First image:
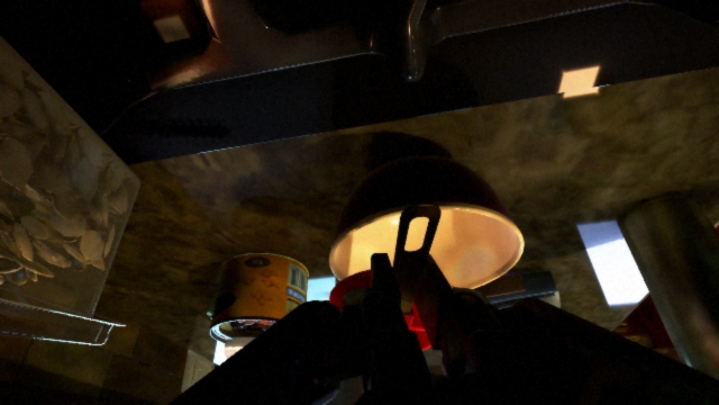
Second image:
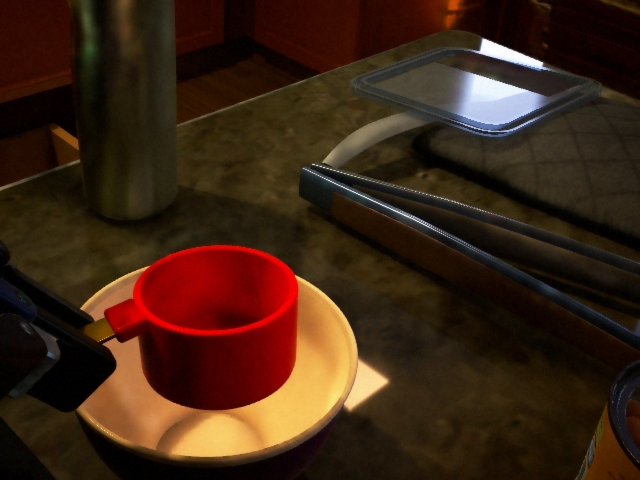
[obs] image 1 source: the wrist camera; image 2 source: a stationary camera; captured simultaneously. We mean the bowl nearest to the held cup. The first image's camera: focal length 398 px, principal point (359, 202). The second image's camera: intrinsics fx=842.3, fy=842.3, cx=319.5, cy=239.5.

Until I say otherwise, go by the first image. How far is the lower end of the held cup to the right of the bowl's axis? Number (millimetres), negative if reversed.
-27.9
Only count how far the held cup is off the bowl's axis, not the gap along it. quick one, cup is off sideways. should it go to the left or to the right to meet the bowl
to the right
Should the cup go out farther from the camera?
Yes
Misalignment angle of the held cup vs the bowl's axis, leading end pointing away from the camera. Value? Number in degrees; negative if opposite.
-1
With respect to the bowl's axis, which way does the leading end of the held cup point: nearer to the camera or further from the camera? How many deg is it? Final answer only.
nearer, 1°
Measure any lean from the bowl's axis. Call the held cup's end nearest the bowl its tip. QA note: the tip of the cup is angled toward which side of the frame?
Left
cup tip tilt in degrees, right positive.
-7
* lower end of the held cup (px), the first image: (376, 286)
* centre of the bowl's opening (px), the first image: (424, 262)
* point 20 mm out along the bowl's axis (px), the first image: (428, 294)
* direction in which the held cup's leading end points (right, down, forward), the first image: [-0.14, -0.81, 0.57]
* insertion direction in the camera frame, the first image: [-0.02, -0.81, 0.58]
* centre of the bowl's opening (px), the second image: (212, 344)
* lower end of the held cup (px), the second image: (219, 364)
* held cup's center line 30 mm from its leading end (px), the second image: (216, 290)
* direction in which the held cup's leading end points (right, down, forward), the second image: [-0.02, 0.87, 0.50]
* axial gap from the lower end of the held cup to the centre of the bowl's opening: 20.8 mm
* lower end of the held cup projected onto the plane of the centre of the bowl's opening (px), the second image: (219, 406)
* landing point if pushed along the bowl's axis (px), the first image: (375, 252)
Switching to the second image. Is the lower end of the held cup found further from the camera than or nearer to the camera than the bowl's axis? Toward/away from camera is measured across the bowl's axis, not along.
nearer
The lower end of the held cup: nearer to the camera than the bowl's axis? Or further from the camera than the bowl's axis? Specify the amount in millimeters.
nearer, 32.4 mm
